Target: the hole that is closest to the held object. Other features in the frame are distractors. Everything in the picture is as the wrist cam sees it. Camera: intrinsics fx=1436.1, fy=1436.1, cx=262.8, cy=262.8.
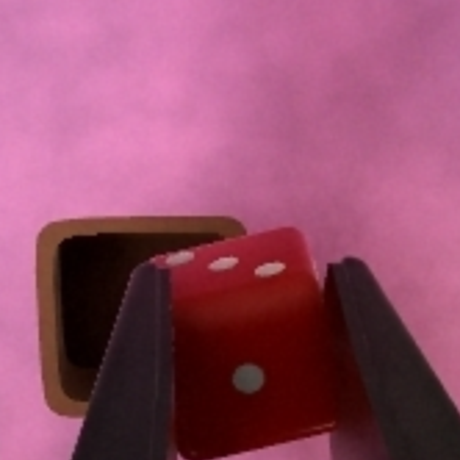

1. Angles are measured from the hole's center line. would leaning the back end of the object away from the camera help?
no
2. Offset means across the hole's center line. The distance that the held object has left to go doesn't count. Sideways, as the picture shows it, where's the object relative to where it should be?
Too far right
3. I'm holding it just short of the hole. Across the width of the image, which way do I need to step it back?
To the left.
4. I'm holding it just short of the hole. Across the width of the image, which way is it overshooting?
To the right.
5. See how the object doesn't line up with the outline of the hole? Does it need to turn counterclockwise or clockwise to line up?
clockwise
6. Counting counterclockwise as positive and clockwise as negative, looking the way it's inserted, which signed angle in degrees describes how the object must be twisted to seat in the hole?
-12.8°
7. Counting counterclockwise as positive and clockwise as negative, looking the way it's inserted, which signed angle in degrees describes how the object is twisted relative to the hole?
12.8°
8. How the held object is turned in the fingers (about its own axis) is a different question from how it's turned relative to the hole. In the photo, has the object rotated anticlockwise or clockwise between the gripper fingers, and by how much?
It has rotated 12.1° anticlockwise between the fingers.
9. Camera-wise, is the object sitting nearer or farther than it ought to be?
nearer
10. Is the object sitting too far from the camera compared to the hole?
No
